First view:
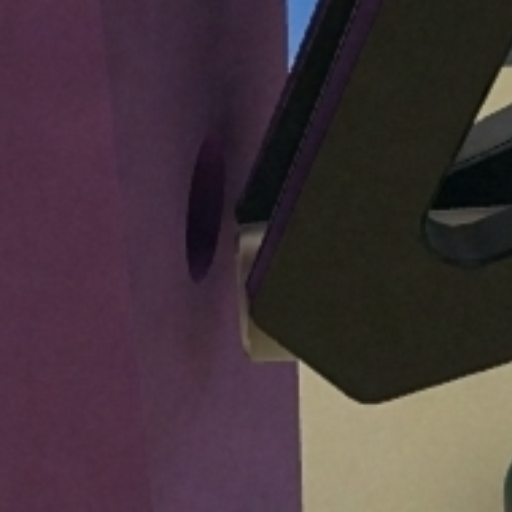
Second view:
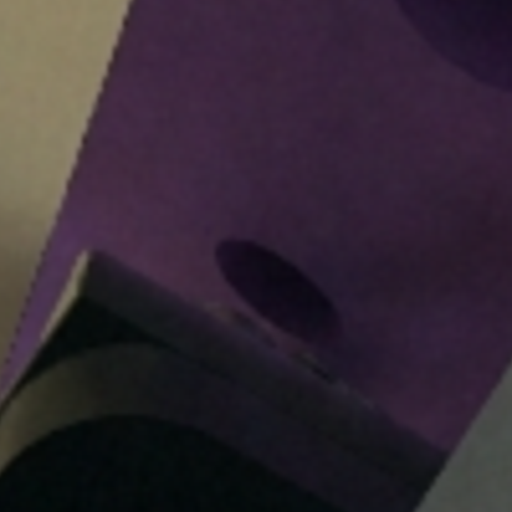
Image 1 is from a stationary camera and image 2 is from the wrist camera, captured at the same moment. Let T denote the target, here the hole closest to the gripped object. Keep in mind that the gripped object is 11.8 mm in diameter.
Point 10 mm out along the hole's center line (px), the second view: (209, 384)
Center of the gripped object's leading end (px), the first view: (240, 293)
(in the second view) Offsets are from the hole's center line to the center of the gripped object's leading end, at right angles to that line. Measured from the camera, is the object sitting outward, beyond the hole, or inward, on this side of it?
Outward
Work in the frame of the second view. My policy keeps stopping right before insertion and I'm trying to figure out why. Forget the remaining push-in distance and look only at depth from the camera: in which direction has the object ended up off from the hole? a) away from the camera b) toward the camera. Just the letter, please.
a
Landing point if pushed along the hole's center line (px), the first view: (205, 288)
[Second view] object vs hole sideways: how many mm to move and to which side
2 mm, right
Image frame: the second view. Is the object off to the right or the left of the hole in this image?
The left
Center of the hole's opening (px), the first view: (206, 206)
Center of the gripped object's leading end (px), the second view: (220, 330)
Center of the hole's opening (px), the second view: (278, 293)
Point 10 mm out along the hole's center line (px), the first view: (326, 219)
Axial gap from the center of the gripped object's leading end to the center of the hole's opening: 3 mm
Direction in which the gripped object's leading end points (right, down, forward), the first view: [-0.97, 0.08, 0.24]
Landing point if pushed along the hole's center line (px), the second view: (240, 304)
